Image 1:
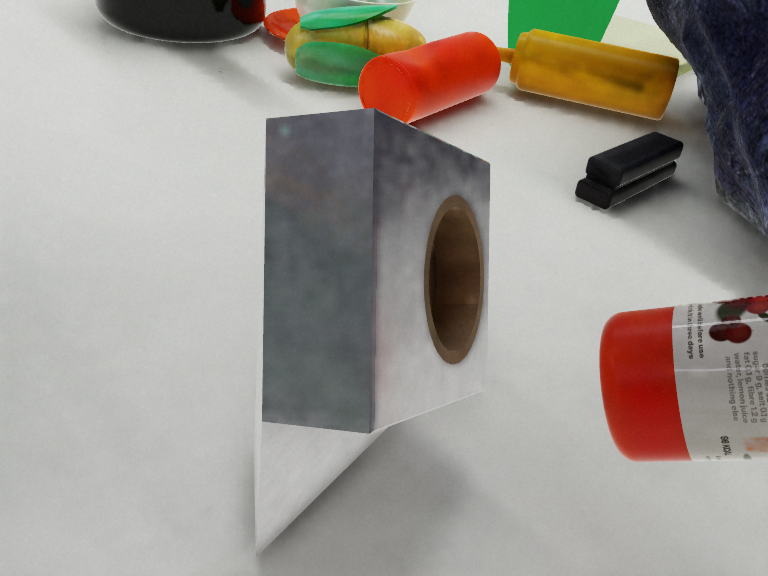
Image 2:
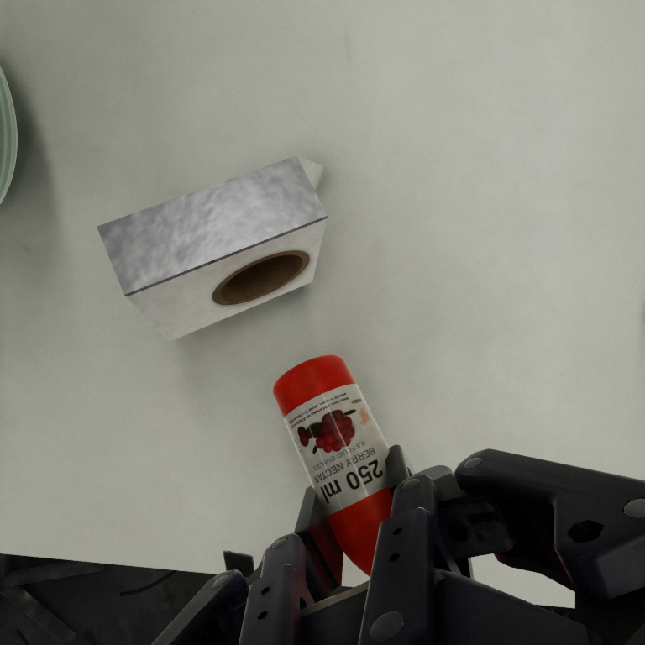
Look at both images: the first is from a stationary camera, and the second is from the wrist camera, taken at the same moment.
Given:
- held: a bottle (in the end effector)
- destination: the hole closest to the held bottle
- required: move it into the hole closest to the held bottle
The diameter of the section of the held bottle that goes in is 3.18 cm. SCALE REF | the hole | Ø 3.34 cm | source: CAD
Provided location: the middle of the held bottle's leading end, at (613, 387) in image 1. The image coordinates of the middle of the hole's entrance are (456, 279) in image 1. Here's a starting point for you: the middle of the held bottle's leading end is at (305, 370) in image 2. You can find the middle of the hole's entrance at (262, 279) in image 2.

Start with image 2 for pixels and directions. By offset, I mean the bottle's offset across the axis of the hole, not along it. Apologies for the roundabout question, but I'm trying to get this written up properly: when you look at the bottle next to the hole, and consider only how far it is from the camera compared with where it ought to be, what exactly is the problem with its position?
It's too far from the camera

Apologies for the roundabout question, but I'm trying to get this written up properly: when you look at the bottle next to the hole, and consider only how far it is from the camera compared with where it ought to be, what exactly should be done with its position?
Move it closer to the camera

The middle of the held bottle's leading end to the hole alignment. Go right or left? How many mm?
0.2 mm left

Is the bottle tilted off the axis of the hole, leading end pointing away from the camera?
Yes

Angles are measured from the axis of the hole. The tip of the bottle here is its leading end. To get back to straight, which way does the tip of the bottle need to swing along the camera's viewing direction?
Toward the camera

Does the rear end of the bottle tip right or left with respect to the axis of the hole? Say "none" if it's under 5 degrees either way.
none
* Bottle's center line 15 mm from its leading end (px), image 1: (687, 382)
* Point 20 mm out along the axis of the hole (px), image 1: (542, 280)
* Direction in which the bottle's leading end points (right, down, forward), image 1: [-0.88, 0.13, 0.46]
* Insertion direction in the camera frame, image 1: [-0.90, -0.02, 0.44]
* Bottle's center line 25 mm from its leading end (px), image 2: (332, 426)
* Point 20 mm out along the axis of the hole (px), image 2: (284, 326)
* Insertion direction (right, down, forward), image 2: [-0.43, -0.88, 0.20]
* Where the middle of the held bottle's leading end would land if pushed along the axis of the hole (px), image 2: (270, 295)
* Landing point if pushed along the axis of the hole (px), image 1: (460, 376)

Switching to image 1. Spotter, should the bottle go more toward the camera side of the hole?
Yes
